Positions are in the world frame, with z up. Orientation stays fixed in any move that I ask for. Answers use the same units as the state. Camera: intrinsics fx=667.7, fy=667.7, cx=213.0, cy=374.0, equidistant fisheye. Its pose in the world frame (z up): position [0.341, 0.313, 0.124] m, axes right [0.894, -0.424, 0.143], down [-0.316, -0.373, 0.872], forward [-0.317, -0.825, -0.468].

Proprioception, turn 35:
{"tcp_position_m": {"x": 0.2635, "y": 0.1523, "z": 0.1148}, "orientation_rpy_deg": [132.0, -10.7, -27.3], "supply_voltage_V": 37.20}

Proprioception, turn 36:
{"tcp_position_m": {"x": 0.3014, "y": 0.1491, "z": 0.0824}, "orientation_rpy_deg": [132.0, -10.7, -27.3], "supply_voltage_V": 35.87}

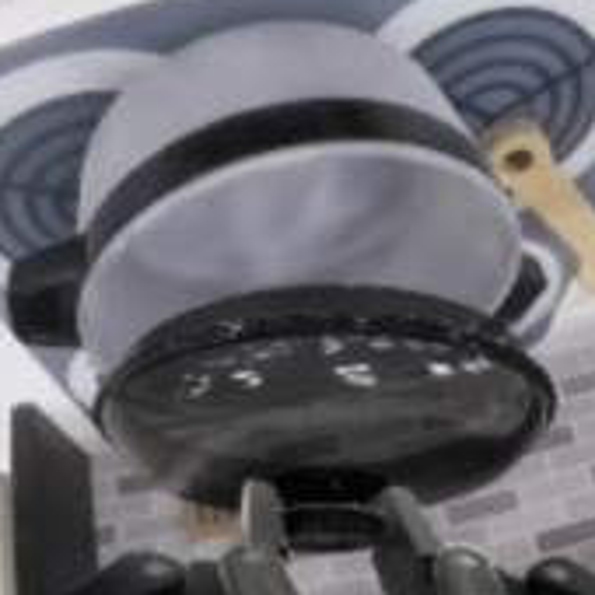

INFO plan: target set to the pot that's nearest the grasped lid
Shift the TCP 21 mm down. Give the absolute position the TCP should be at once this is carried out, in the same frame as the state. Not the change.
{"x": 0.3014, "y": 0.1491, "z": 0.0614}
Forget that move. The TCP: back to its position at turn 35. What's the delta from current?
{"x": -0.0379, "y": 0.0032, "z": 0.0324}
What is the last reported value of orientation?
[132.0, -10.7, -27.3]
